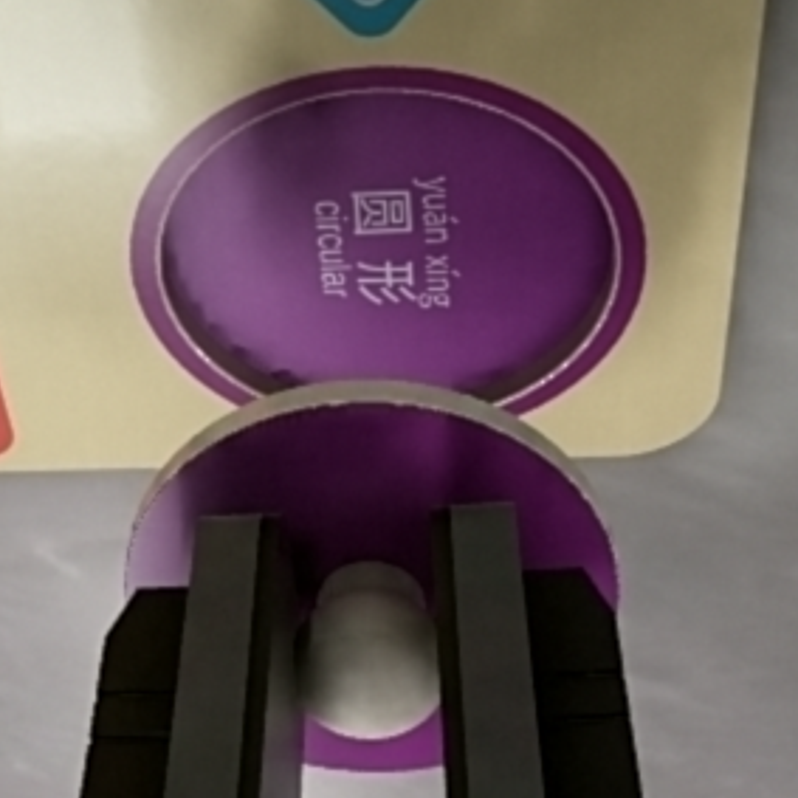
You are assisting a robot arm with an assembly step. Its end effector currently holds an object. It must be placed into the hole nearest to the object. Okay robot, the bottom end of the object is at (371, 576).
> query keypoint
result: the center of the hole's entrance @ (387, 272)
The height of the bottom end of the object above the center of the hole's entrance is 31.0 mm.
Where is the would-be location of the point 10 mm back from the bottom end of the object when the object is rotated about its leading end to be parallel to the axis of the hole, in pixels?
(370, 672)
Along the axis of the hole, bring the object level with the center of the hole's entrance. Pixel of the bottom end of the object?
(375, 322)
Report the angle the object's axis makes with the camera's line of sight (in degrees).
42
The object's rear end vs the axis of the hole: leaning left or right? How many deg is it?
1° left
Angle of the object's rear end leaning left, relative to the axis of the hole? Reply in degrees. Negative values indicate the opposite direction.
1
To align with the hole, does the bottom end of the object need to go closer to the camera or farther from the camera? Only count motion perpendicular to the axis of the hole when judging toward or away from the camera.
Closer
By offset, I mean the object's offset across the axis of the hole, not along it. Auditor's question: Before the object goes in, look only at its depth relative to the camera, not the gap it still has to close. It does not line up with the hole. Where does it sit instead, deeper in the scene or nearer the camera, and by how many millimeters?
Deeper in the scene, 6.8 mm
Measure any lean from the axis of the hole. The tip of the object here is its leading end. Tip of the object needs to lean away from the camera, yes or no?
No
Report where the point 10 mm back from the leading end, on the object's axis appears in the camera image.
(369, 657)
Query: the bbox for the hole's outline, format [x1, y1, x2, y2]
[164, 97, 616, 423]
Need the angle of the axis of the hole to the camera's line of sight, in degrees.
44
